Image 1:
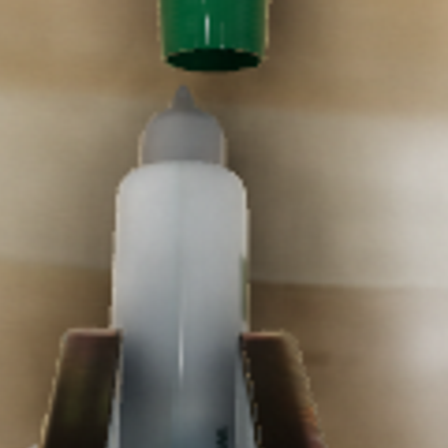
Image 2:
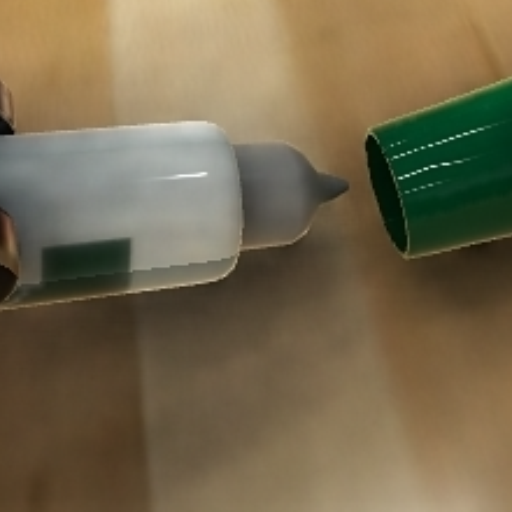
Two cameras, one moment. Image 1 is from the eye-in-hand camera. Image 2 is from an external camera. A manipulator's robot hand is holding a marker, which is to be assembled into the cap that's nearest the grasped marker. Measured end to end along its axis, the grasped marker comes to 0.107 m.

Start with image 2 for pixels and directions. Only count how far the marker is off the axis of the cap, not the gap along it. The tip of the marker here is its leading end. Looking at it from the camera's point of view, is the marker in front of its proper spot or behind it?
behind
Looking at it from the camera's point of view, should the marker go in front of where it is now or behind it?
front
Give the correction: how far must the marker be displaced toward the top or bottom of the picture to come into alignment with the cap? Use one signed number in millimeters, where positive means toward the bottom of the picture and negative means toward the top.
+2.0 mm
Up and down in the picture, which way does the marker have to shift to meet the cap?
Down
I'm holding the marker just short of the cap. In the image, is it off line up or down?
up
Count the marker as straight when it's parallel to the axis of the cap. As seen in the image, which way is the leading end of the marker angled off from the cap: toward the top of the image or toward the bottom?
bottom
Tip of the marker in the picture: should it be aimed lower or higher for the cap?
higher
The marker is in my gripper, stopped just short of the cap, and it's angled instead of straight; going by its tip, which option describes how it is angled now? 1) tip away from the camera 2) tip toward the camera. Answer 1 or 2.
1
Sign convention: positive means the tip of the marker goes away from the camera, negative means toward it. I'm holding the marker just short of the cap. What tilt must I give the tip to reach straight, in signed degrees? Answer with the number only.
-12.4
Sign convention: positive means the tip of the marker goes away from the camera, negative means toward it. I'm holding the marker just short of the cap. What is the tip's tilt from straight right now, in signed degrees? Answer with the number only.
12.4
